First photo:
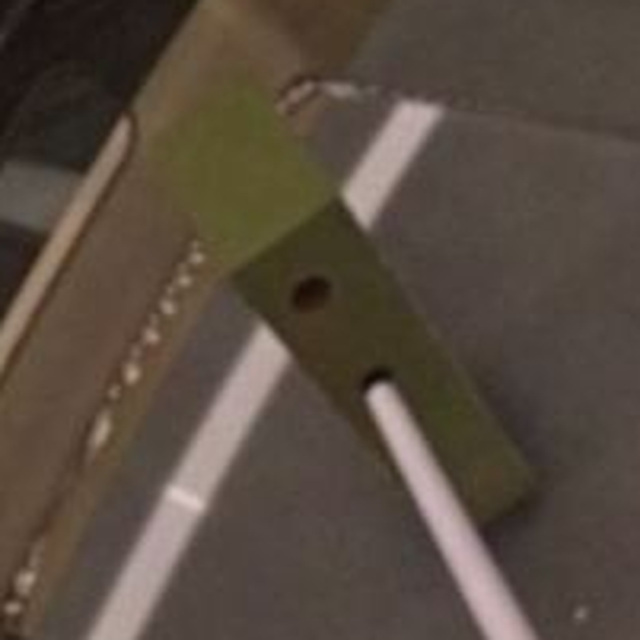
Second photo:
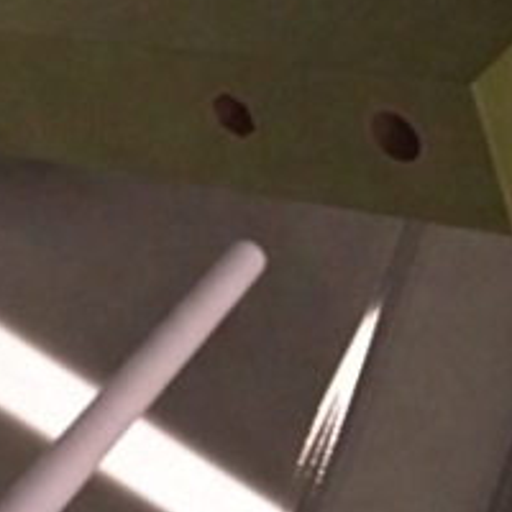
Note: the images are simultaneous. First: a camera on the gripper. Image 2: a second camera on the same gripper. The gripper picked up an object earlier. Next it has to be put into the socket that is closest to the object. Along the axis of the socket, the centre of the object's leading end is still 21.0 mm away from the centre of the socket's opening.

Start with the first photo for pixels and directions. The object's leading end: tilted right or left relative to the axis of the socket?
Right
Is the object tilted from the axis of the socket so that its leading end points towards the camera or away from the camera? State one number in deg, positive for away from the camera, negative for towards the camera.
9
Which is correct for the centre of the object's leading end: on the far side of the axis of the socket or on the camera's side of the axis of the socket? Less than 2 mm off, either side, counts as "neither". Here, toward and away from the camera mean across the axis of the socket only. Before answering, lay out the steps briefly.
The first photo: leading end at (380, 393), socket at (311, 294)
The second photo: leading end at (251, 252), socket at (395, 136)
Let g be the gap along the axis, d the offset away from the first photo's camera, and s the offset to the right in the first photo
s ≈ 0.6 mm
In the first photo it looks 16.9 mm out along the axis: 0.68 g + 0.73 d = 16.9
In the second photo it looks -1.9 mm across the axis (down is positive): -0.66 d + 0.75 s = -1.9
Solving: g = 21.0 mm, d = 3.6 mm
=> Far side
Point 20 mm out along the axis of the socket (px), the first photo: (364, 376)
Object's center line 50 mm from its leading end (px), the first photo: (505, 627)
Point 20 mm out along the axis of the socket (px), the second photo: (281, 248)
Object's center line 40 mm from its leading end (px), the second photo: (46, 488)
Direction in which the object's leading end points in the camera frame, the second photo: [0.57, -0.65, 0.50]
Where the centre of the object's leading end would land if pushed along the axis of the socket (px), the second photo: (370, 136)
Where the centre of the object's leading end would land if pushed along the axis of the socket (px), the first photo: (324, 306)
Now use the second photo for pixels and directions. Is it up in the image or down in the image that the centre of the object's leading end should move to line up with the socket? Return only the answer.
Down
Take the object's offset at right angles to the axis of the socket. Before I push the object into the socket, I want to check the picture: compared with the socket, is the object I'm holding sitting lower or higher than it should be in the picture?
higher
